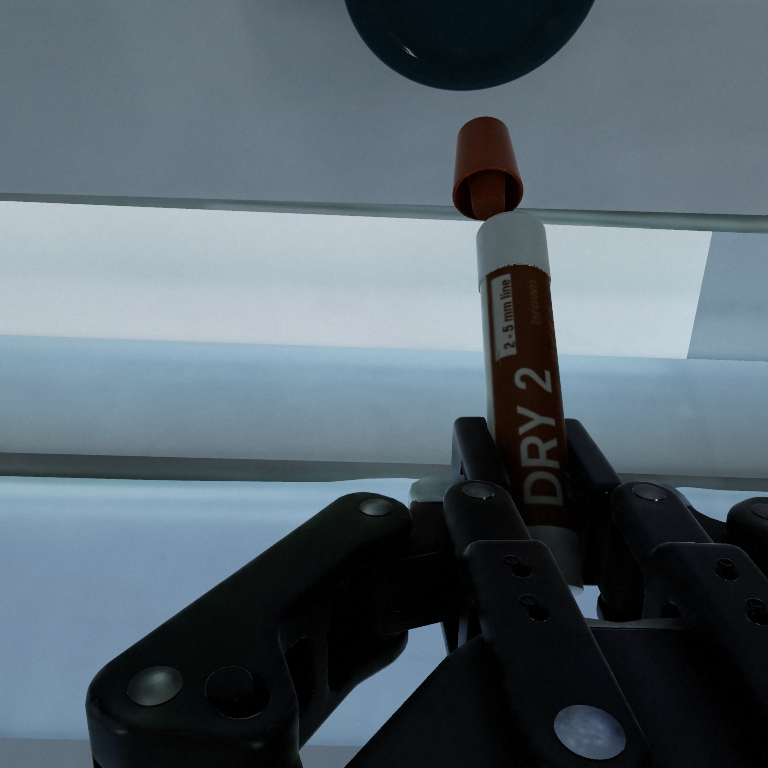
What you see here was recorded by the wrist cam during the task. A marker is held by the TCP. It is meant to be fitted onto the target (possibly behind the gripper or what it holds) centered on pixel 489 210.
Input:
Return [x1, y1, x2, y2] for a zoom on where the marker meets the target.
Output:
[410, 140, 590, 320]
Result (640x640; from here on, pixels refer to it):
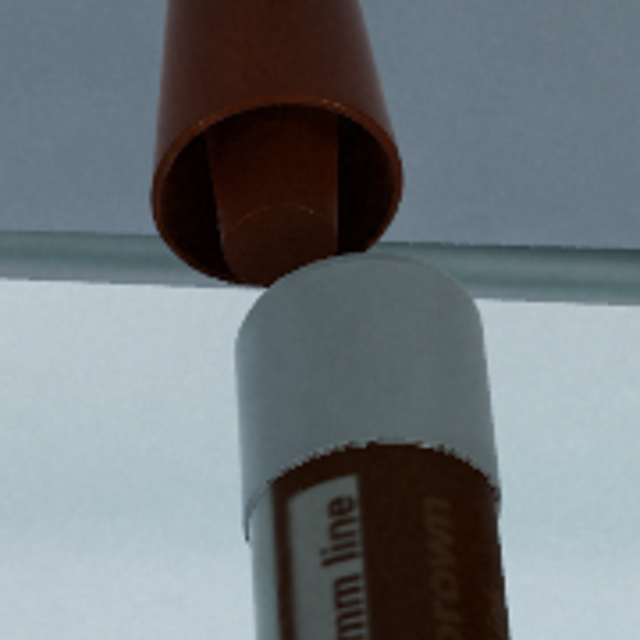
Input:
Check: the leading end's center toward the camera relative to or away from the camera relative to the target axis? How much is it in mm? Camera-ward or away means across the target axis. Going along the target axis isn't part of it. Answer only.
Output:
1.7 mm away
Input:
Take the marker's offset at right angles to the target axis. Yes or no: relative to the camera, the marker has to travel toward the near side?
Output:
Yes
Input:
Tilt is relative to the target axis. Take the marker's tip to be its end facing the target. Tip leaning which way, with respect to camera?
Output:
Toward the camera.
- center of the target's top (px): (281, 249)
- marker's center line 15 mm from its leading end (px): (371, 499)
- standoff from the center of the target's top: 7.5 mm
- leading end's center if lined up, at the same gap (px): (287, 323)
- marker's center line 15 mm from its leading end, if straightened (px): (373, 490)
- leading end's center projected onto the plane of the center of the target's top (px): (348, 256)
